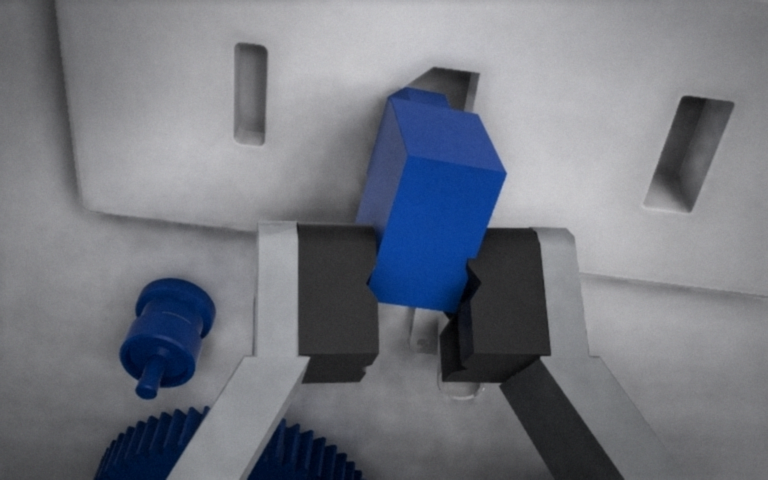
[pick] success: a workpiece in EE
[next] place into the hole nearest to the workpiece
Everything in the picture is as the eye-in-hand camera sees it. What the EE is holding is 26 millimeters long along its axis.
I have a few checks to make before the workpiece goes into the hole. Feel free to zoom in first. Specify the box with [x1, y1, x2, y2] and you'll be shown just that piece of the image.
[220, 30, 530, 340]
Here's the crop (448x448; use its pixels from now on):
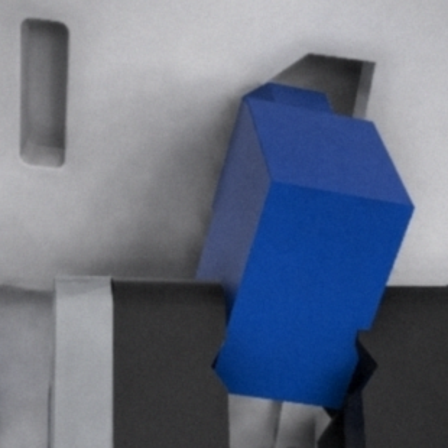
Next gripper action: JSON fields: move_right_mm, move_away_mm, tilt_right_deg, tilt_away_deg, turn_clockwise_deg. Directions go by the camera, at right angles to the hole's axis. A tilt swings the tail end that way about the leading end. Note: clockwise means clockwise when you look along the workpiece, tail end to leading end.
{"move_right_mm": 4.3, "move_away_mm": -1.5, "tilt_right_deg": -10, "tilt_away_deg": 5, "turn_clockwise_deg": 0}
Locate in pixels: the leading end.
(264, 159)
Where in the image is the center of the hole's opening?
(309, 139)
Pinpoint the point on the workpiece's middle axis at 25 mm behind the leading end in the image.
(305, 293)
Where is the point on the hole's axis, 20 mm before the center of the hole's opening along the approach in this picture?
(304, 254)
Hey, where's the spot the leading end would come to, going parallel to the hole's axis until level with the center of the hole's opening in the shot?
(265, 149)
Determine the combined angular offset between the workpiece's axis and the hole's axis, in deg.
12 deg
